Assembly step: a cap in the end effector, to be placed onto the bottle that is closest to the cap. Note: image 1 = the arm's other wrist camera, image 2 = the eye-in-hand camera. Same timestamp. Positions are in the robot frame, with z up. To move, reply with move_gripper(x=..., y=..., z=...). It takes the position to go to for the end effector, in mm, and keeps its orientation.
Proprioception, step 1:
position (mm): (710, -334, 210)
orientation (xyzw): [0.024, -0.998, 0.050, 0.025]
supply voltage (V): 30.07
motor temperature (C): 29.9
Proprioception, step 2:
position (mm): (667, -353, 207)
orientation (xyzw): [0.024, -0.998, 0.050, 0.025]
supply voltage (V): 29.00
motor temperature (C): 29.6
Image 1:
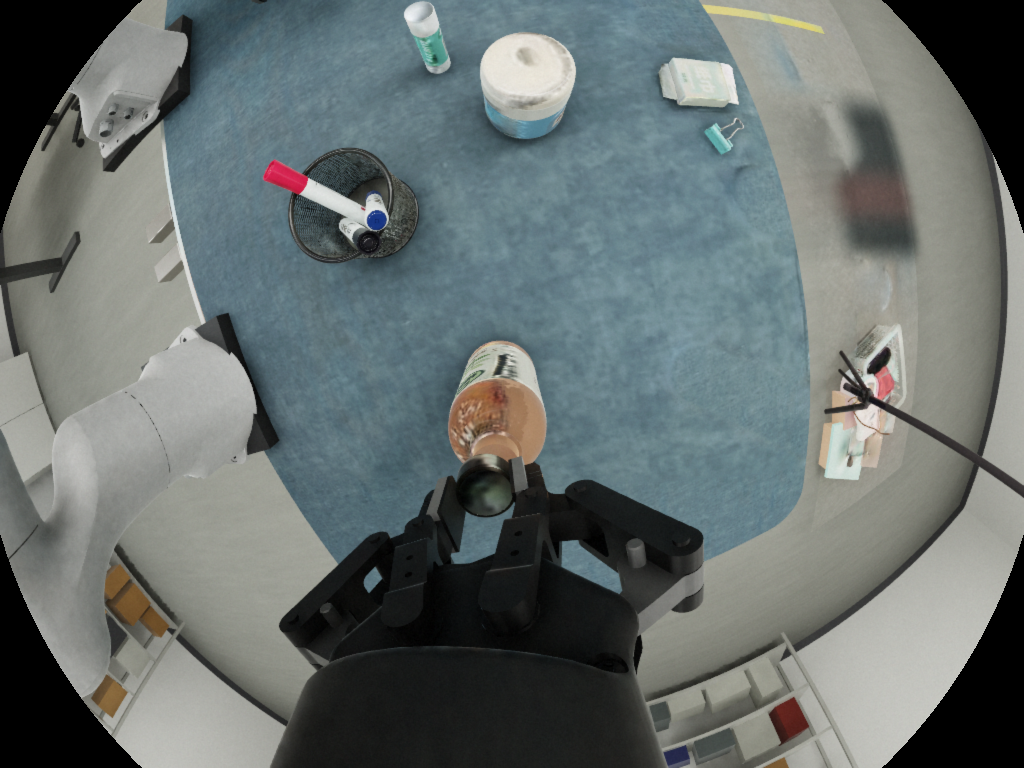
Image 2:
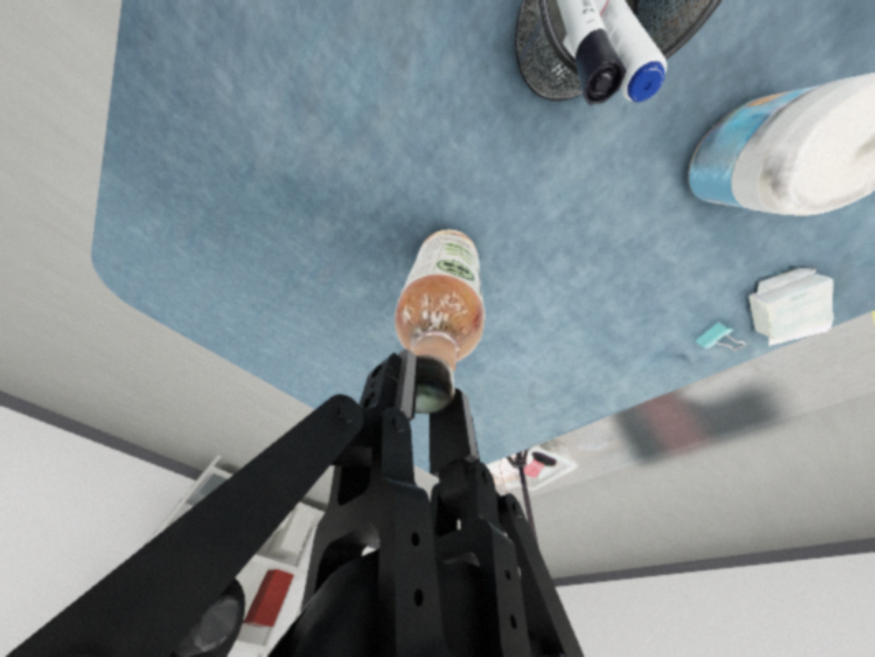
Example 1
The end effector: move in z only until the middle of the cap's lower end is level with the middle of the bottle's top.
move_gripper(x=667, y=-353, z=195)
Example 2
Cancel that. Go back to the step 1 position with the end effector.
move_gripper(x=710, y=-334, z=210)
